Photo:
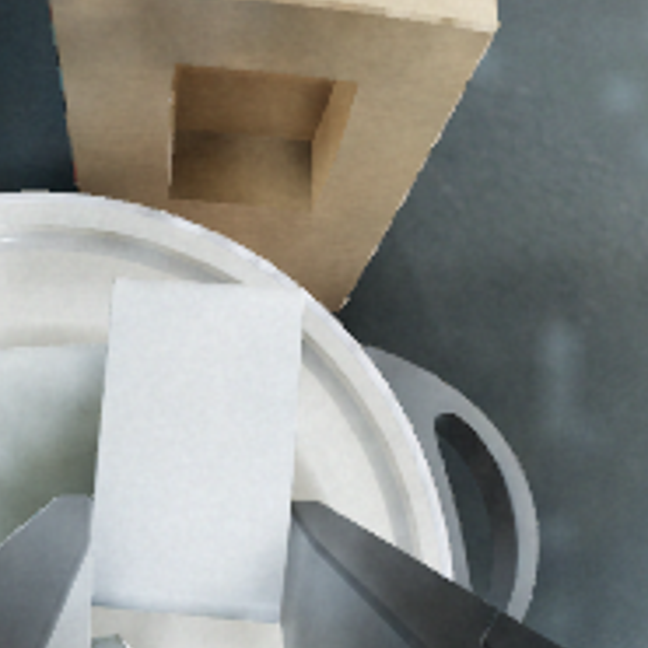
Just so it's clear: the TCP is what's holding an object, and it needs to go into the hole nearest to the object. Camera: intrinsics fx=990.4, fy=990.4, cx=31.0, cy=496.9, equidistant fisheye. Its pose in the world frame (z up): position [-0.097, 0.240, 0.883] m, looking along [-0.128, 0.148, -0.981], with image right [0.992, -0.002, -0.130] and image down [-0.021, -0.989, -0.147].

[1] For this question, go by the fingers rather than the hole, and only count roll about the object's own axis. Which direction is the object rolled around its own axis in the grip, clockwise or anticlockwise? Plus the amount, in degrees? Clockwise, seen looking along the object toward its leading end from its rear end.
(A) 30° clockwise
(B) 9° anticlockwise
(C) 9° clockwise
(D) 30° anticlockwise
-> B
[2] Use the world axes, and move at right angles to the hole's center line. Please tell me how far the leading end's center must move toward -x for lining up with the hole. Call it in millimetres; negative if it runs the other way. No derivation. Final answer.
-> -3.8
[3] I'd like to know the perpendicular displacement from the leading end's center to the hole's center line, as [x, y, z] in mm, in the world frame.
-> [3.8, -0.4, 0.1]
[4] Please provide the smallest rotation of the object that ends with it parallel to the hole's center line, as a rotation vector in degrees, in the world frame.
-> [-6, 1, 0]
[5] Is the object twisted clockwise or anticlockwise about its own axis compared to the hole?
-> Anticlockwise
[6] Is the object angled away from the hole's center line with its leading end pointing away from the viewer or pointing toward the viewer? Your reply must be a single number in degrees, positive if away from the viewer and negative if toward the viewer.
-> -6
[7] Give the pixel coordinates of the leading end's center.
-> [214, 316]
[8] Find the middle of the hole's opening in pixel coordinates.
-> [252, 146]
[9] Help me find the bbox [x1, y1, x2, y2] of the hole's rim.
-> [165, 63, 363, 212]
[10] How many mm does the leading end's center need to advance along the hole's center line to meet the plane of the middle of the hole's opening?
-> 25.0 mm
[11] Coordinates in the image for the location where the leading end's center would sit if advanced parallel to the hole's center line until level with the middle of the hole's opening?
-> [224, 144]
